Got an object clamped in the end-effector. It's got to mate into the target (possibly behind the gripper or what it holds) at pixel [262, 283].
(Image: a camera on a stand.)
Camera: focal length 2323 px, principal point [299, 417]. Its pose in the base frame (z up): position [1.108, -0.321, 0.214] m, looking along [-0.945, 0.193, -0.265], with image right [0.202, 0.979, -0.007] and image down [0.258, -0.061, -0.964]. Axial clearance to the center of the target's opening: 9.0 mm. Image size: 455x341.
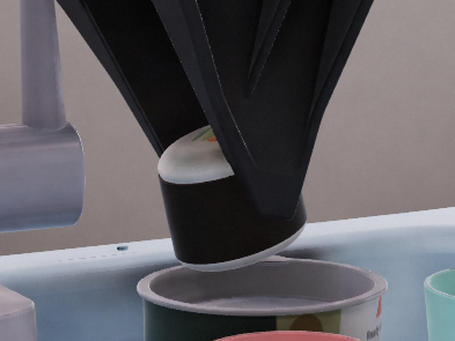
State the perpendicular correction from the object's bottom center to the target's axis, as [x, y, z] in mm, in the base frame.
[-0.4, 4.8, 0.0]
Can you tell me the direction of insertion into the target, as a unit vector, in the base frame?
[0.00, 0.00, -1.00]
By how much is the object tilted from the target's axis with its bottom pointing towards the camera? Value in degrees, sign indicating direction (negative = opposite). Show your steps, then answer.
If it were straight, the object would be seen about 79° from end-on
It's seen about 70° from end-on
Its upper end leans 79 - 70 = 9° nearer to the camera, so its bottom points further from the camera
Final answer: -9
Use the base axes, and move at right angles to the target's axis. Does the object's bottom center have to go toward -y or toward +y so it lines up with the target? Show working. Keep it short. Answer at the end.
Move to the right ≈ 4.6 mm, along [0.18, 0.98, 0.00]
Move further from the camera ≈ 1.3 mm, along [-0.98, 0.18, 0.00]
y: 4.6 × 0.98 + 1.3 × 0.18 = 4.7 mm
Final answer: +y
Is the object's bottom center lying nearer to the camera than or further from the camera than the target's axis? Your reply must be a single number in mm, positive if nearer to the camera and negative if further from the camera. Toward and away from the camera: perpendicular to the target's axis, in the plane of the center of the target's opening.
1.3
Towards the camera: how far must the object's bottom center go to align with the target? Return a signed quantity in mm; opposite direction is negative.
-1.3
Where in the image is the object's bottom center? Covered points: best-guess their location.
[244, 251]
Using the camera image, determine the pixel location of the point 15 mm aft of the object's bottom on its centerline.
[231, 199]
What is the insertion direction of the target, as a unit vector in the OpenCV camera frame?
[0.01, 0.96, 0.27]
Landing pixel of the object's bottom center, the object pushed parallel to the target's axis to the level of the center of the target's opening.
[245, 285]
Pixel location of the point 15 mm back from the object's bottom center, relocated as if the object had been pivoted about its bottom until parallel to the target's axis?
[243, 195]
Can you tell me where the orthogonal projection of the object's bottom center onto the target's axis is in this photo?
[262, 250]
